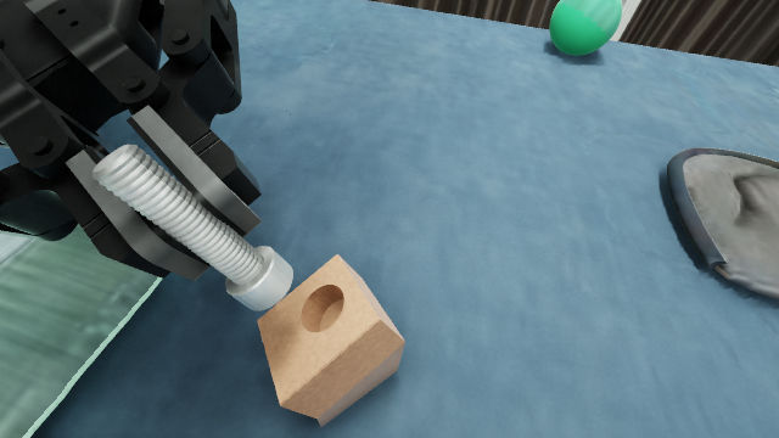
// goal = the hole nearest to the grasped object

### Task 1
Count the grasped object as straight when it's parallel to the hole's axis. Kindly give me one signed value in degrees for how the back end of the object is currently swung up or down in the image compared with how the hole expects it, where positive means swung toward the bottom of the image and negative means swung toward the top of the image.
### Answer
-3°

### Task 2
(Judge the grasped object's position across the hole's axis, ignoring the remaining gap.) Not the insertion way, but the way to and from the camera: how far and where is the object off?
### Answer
0.9 mm too far from the camera

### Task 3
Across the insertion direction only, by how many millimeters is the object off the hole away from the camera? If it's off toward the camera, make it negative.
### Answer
+0.9 mm

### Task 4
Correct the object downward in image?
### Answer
No

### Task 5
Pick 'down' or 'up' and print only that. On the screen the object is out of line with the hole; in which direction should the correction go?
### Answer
up
